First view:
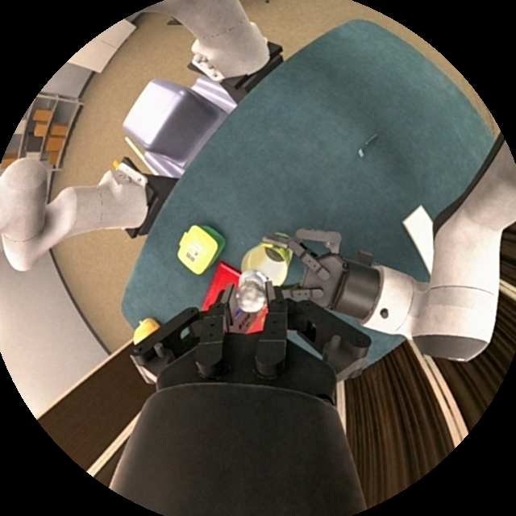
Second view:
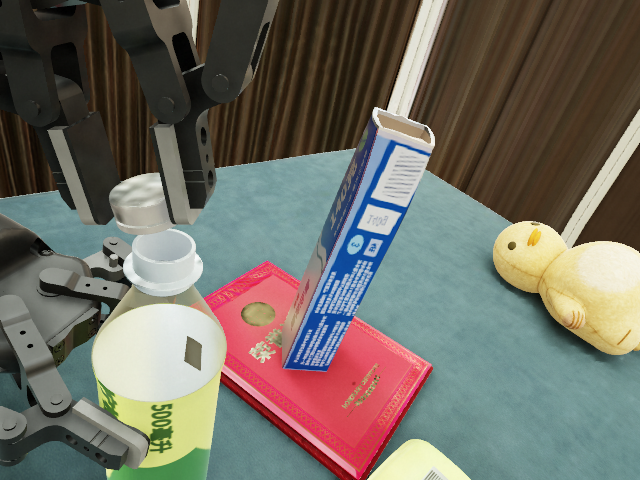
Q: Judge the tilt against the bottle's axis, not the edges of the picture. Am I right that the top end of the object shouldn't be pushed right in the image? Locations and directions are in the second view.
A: No

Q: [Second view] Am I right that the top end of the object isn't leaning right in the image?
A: Yes

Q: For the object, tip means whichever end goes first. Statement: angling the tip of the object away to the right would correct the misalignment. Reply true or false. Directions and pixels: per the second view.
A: false

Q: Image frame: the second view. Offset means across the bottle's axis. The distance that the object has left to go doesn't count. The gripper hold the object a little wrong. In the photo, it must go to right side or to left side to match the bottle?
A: Right side

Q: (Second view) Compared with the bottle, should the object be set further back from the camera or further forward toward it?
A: Further forward

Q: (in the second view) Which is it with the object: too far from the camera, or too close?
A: Too far from the camera, 2.5 mm.
